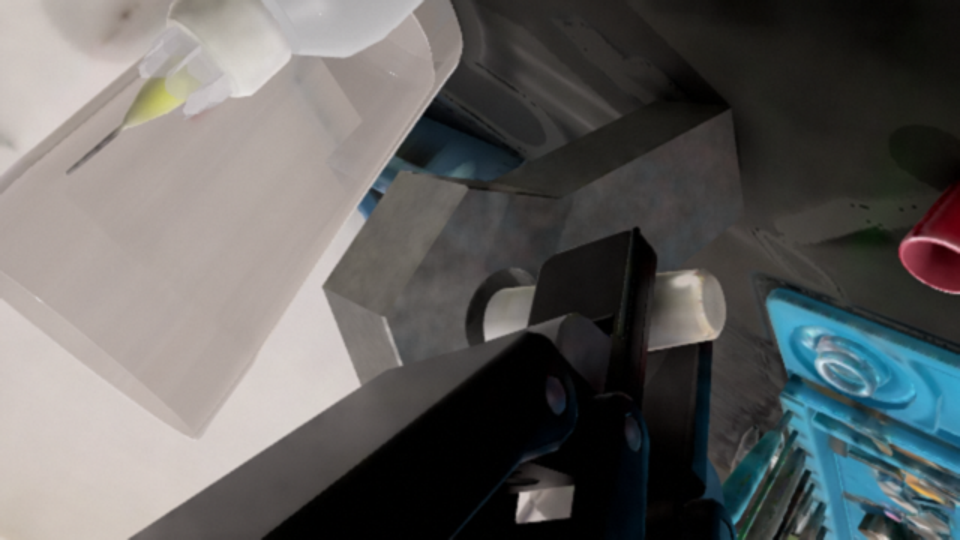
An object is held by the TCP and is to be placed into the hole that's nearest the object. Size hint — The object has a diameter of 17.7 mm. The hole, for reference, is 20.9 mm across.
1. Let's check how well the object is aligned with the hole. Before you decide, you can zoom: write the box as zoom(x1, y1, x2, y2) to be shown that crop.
zoom(270, 70, 740, 540)
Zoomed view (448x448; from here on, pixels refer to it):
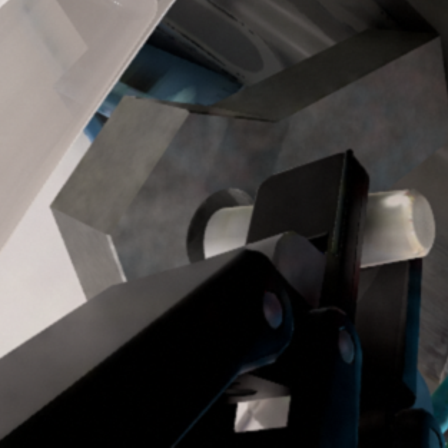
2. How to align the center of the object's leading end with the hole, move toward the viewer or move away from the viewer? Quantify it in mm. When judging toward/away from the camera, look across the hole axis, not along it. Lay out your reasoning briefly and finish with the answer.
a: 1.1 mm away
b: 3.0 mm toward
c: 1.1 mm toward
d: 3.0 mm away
Leading end at (228, 249), hole at (224, 234)
Gap along the axis ≈ 4.2 mm
Pushed straight in, it lands at (216, 244)
Its miss has a component of 3.7 px toward the viewer
Scale that way ≈ 3.36 px/mm
Offset = 3.7 / 3.36 = 1.1 mm
Answer: a
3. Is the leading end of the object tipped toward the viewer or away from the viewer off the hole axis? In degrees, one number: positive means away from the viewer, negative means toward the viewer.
-6
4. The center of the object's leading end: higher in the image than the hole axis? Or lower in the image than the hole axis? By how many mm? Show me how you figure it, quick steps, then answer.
Leading end at (228, 249), hole at (224, 234)
Gap along the axis ≈ 4.2 mm
Pushed straight in, it lands at (216, 244)
Its miss has a component of 12.0 px toward the bottom of the picture
Scale that way ≈ 4.55 px/mm
Offset = 12.0 / 4.55 = 2.6 mm
Answer: Lower, 2.6 mm
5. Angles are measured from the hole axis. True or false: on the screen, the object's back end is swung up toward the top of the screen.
True
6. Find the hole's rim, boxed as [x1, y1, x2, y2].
[186, 188, 260, 279]
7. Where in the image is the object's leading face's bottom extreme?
(225, 289)
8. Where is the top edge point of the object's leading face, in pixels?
(231, 210)
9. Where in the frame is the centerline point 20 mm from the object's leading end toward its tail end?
(307, 238)
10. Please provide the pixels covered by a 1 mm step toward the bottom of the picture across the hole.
4.5
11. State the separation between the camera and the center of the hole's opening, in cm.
17.6 cm
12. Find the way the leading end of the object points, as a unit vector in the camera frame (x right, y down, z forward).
[-0.77, 0.16, 0.62]
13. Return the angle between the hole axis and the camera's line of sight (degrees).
43°
